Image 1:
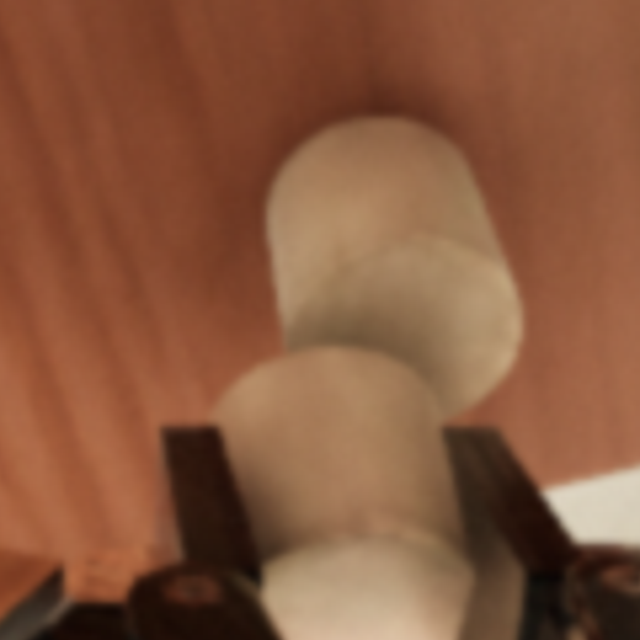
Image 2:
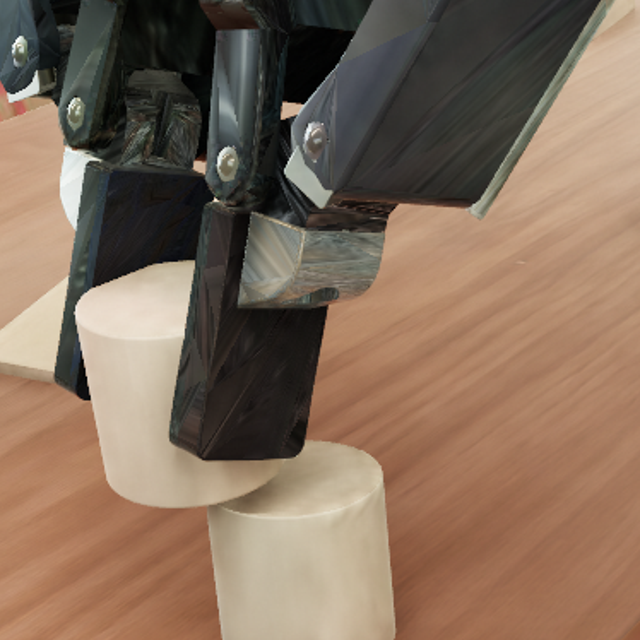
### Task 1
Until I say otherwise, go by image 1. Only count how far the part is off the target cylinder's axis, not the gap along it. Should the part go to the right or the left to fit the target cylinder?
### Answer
It should go to the right.
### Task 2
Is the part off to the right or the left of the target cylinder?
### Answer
It's off to the left.
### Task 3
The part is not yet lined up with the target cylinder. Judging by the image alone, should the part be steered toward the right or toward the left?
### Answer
Toward the right
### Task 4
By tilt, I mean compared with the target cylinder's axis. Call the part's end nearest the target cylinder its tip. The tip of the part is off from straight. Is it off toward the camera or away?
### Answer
toward
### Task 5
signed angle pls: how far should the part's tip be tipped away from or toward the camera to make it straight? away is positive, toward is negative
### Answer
+4°
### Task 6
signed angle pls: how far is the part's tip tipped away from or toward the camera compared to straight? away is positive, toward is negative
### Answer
-4°
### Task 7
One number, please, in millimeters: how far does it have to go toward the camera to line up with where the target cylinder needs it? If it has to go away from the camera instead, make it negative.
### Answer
+8.6 mm
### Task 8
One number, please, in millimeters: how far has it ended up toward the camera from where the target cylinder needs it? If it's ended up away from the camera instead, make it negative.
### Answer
-8.6 mm
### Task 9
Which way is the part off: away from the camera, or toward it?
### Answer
away
